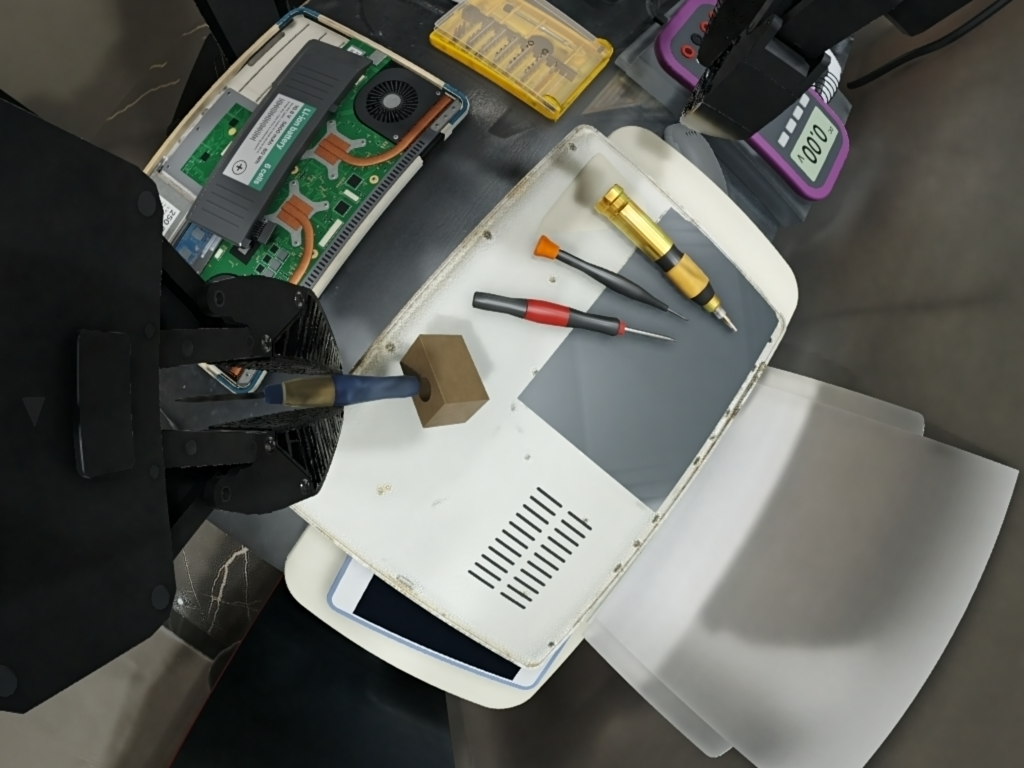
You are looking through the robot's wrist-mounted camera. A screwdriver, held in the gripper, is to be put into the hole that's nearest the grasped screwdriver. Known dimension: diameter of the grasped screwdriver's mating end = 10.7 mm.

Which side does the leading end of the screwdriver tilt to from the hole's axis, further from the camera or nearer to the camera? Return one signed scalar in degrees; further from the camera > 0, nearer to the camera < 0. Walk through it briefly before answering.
If it were straight, the screwdriver would be seen about 58° from end-on
It's seen about 61° from end-on
Its tail end leans 61 - 58 = 3° further from the camera, so its leading end points nearer to the camera
So: -3
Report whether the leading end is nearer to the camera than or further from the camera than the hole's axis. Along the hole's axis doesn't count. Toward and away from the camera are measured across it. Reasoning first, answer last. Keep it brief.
Leading end at (418, 385), hole at (424, 389)
Gap along the axis ≈ 2.0 mm
Pushed straight in, it lands at (421, 385)
Its miss has a component of 2.7 px further from the camera
Scale that way ≈ 1.11 px/mm
Offset = 2.7 / 1.11 = 2.4 mm
So: further
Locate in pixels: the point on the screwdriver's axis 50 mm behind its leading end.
(317, 391)
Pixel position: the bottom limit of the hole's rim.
(425, 402)
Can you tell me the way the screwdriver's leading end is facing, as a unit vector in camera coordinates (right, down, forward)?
[0.75, -0.05, 0.66]
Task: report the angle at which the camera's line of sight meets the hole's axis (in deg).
58°
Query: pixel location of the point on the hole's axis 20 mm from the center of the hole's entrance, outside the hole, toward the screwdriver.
(387, 392)
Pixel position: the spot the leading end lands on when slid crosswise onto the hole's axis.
(420, 389)
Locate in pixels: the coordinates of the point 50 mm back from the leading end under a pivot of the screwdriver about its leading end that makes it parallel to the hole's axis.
(319, 392)
